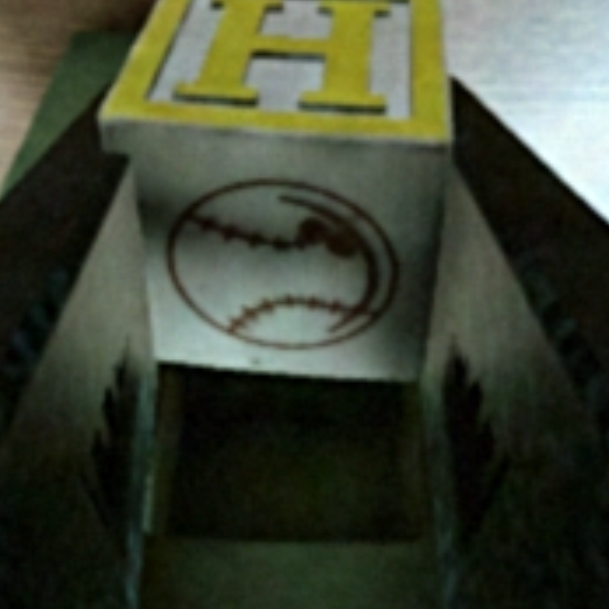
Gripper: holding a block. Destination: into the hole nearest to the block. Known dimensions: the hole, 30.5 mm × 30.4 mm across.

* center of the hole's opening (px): (287,436)
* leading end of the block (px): (289,277)
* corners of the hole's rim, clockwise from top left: (173,339), (409,345), (425,542), (138,532)
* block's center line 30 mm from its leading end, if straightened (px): (291,47)
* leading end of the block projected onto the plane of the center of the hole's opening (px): (288,387)
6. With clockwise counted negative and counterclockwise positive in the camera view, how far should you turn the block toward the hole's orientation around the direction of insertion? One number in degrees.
+5°
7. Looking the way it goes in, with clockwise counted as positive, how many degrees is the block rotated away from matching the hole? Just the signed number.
+5
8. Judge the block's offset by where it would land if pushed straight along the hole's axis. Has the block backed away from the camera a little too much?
Yes
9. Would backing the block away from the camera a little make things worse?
Yes
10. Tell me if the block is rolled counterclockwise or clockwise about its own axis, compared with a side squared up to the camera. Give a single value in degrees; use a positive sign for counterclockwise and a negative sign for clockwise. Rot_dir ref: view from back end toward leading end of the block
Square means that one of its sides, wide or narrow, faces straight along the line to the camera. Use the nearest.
-6
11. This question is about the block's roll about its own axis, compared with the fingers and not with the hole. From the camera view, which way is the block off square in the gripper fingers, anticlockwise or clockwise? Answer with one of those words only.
clockwise
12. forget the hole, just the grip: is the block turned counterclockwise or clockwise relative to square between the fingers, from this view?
clockwise
